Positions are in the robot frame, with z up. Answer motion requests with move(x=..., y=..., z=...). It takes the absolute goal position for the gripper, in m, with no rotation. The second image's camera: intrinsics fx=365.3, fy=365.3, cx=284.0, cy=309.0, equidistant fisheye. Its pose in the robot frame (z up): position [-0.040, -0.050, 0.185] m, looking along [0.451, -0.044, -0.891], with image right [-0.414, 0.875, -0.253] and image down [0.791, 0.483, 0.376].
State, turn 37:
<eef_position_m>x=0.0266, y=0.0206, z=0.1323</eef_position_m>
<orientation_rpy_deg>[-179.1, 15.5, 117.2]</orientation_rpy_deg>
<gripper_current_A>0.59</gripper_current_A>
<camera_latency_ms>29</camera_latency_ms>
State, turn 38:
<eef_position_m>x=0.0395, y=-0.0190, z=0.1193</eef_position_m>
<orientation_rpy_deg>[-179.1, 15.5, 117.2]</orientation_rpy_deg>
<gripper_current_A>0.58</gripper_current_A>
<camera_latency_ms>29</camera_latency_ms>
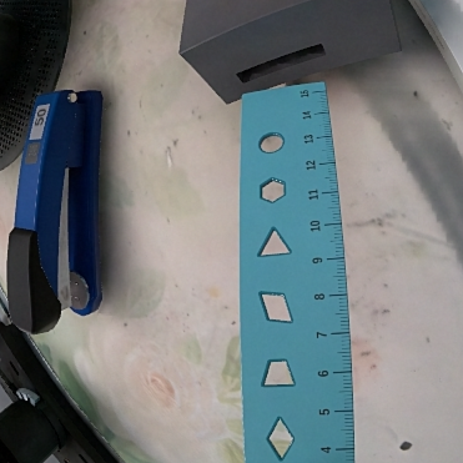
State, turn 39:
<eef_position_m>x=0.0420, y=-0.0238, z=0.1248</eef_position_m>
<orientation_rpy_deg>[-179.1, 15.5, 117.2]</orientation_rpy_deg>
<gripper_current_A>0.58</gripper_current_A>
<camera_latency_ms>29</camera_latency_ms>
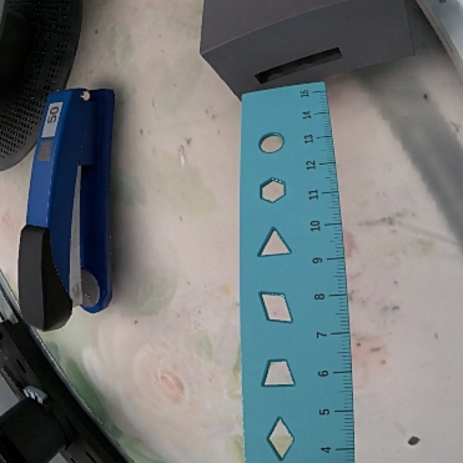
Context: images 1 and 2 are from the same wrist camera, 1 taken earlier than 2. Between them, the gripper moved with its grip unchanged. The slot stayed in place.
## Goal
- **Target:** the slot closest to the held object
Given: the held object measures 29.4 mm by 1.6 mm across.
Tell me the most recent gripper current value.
0.58 A
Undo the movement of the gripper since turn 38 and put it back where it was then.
move(x=0.0395, y=-0.0190, z=0.1193)
